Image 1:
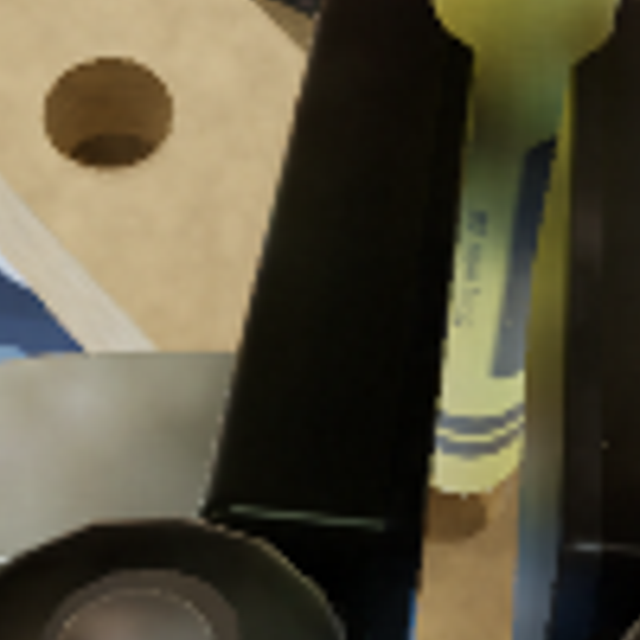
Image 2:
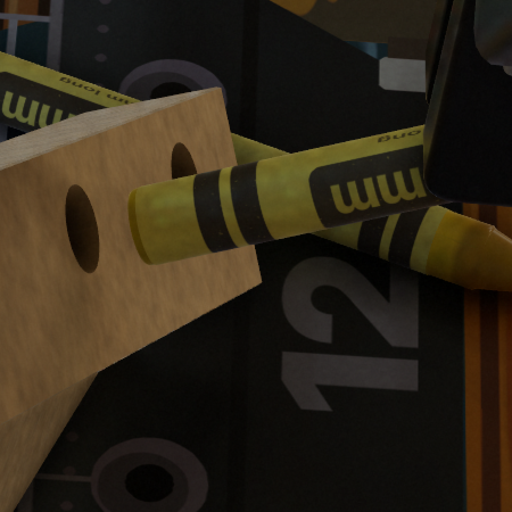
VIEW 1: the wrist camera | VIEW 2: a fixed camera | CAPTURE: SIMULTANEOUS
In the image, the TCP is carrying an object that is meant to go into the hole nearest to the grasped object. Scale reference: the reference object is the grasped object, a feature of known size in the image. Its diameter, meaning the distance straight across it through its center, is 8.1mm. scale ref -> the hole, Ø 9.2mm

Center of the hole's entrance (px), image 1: (443, 476)
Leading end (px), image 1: (463, 438)
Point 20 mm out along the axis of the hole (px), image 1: (477, 369)
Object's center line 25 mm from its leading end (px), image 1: (486, 275)
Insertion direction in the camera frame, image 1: [-0.19, 0.50, 0.84]
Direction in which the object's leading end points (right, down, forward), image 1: [-0.13, 0.53, 0.84]
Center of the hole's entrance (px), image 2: (82, 228)
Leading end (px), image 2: (139, 227)
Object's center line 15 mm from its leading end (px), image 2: (280, 197)
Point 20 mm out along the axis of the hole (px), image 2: (267, 194)
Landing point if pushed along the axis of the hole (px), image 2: (84, 238)
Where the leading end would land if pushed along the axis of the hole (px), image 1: (453, 467)
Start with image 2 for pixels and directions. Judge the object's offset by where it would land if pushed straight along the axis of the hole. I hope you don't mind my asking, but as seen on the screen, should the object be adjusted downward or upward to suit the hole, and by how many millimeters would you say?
Upward, 0.9 mm
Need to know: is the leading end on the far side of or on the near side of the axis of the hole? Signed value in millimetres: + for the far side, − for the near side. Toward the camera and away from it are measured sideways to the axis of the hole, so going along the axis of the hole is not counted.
0.1
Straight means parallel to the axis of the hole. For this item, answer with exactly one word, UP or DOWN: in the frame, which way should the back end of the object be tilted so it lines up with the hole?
DOWN
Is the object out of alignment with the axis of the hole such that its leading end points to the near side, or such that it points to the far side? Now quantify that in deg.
3° to the near side
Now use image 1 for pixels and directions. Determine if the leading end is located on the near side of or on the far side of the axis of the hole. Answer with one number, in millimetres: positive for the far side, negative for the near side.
0.8
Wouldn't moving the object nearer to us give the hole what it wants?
Yes
